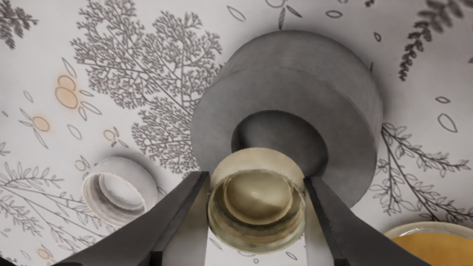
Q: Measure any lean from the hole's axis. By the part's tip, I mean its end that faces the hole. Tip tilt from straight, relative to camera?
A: 10.7° away from the camera.
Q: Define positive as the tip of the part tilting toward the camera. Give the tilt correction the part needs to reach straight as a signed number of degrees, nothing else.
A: 10.7
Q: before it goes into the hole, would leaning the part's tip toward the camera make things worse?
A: no
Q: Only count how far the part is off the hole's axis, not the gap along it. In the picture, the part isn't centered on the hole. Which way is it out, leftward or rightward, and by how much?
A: Leftward, 1 mm
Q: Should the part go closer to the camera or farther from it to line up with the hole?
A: Closer
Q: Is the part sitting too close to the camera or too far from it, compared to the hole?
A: Too far
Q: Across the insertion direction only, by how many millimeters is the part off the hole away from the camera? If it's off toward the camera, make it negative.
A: +6 mm
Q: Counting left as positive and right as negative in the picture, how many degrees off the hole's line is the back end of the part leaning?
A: -10.7°
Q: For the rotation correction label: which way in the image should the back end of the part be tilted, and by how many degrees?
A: Left, 10.7°
